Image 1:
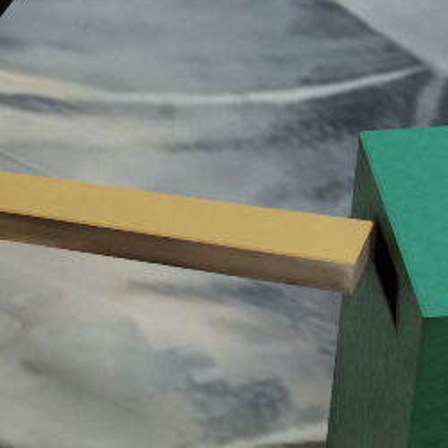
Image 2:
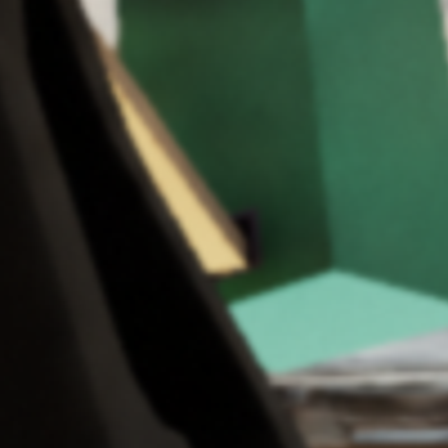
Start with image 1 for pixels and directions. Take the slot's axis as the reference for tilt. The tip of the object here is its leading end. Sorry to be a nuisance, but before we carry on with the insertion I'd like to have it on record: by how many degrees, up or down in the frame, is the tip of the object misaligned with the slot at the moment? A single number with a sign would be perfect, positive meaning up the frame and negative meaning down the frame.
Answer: -11°
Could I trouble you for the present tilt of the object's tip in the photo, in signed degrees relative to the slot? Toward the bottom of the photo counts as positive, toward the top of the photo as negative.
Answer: +11°
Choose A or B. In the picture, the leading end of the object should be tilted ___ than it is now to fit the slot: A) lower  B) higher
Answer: B
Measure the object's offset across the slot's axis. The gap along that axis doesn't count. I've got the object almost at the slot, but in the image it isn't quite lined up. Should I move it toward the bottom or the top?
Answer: bottom
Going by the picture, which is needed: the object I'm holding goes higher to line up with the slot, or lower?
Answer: lower
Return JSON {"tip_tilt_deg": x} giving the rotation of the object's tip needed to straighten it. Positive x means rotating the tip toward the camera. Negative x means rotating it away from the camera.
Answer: {"tip_tilt_deg": -27}
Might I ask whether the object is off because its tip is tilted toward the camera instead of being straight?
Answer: Yes
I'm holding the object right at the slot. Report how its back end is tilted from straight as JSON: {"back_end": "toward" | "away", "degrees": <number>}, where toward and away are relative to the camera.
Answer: {"back_end": "away", "degrees": 27}
